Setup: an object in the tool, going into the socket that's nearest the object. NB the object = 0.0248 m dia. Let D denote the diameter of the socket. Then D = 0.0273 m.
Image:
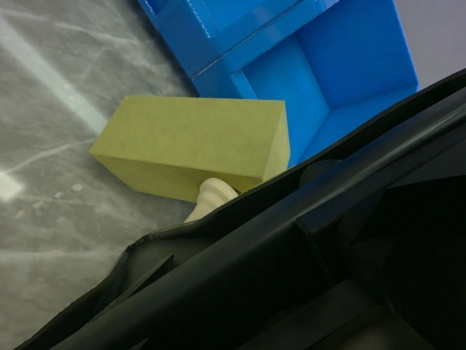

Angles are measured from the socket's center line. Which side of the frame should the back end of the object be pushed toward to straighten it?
Right

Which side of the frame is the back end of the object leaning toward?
Left

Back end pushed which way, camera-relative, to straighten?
Away from the camera.

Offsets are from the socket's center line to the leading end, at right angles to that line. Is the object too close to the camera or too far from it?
Too close

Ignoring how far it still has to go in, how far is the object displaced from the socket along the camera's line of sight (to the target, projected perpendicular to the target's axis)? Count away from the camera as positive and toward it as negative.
-12 mm

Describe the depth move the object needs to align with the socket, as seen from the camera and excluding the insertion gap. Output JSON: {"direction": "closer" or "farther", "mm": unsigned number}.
{"direction": "farther", "mm": 12}

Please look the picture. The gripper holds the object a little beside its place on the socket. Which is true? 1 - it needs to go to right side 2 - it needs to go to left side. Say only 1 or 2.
2

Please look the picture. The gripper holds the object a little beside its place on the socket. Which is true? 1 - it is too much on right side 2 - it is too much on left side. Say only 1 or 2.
1

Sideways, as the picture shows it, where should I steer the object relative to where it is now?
Further left
